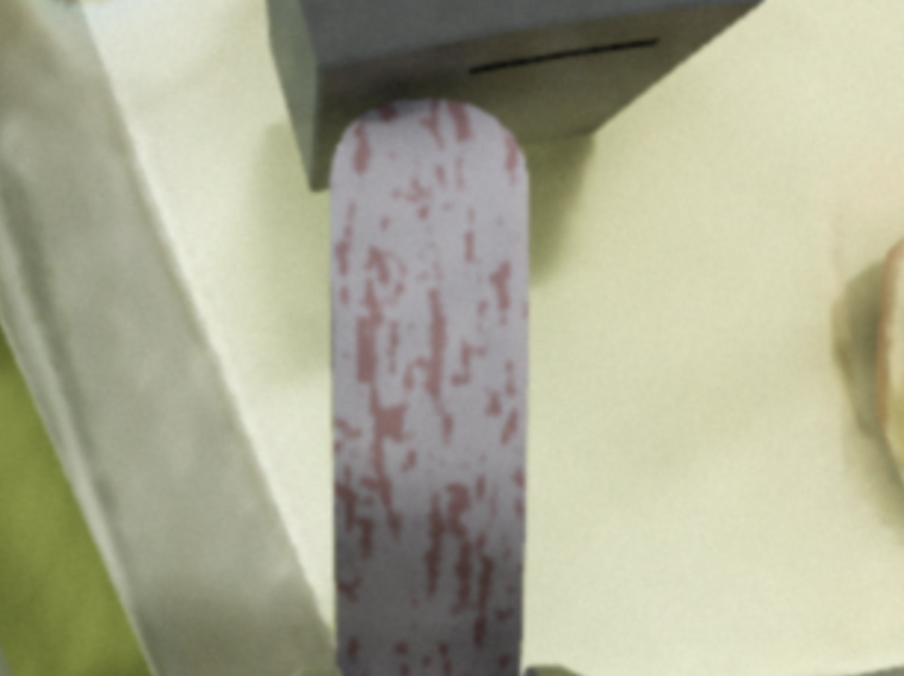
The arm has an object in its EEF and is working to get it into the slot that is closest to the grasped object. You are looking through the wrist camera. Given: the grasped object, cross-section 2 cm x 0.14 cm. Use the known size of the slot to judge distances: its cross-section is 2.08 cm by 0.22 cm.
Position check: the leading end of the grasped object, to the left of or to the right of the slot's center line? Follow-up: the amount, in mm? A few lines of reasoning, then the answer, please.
Leading end at (429, 99), slot at (565, 54)
Gap along the axis ≈ 2.2 mm
Pushed straight in, it lands at (424, 80)
Its miss has a component of 143.5 px left
Scale that way ≈ 9.83 px/mm
Offset = 143.5 / 9.83 = 14.6 mm
Answer: Left, 14.6 mm
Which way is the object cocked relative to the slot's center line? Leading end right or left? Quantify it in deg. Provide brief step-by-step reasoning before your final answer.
Leading end at (429, 99)
50 mm back along its center line: (430, 583)
If it were straight, that would be at (550, 569)
The difference has a component of 118.2 px left
At about 9.54 px/mm, that's 118.2 / 9.54 = 12.4 mm
Its back end leans asin(12.4 / 50) = 14° that way, so its leading end points right
Answer: Right, 14°
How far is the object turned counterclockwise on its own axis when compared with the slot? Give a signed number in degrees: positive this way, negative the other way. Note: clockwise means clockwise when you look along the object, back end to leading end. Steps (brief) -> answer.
Across its leading end, its midline runs from (366, 97) to (491, 102)
Matched to the slot, that would run from (366, 98) to (492, 102)
So it's rolled about 2° clockwise
Answer: -2
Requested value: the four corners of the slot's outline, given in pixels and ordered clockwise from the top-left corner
(470, 68), (661, 38), (654, 44), (467, 74)
